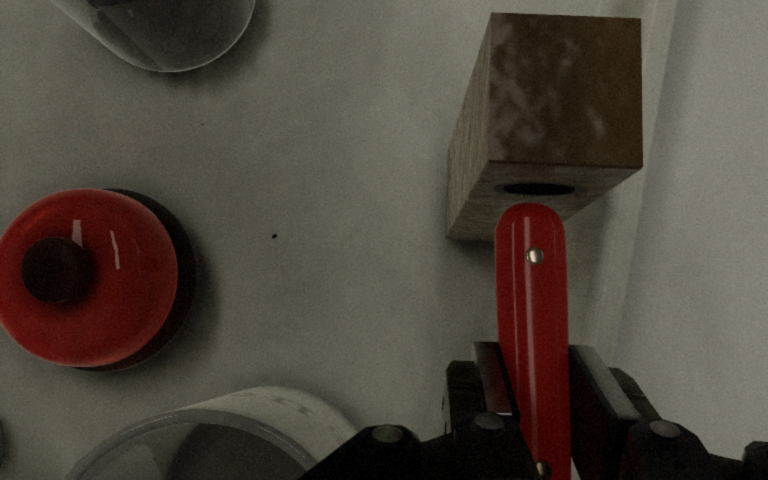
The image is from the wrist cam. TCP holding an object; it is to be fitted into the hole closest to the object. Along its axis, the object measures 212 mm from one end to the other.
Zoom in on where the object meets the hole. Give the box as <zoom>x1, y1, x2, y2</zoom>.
<zoom>350, 80, 710, 440</zoom>
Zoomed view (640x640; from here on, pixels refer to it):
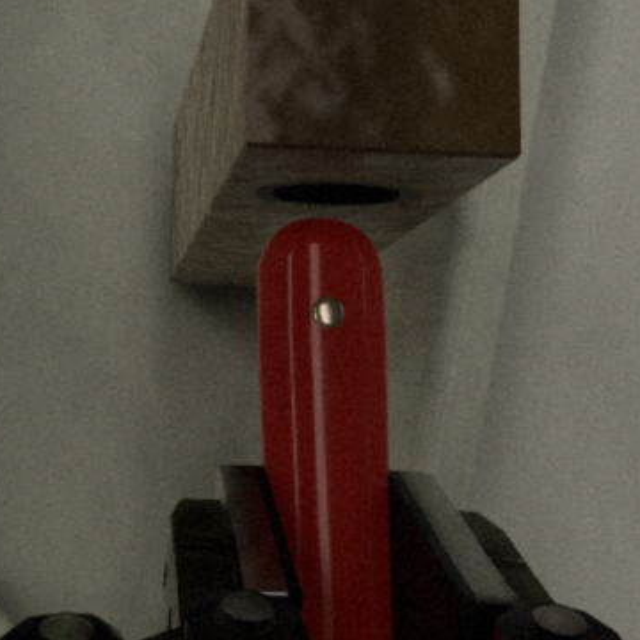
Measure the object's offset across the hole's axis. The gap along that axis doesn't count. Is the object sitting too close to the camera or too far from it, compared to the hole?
Too close
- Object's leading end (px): (317, 220)
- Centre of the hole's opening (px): (335, 194)
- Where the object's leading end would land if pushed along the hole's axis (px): (318, 189)
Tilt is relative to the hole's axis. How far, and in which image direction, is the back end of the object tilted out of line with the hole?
2° to the right
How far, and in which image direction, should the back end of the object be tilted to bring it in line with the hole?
2° to the left
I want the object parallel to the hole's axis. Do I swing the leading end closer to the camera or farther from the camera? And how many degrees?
9° closer
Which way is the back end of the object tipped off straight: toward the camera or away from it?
The back end is tipped toward the camera.
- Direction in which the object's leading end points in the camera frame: [0.04, -0.95, 0.31]
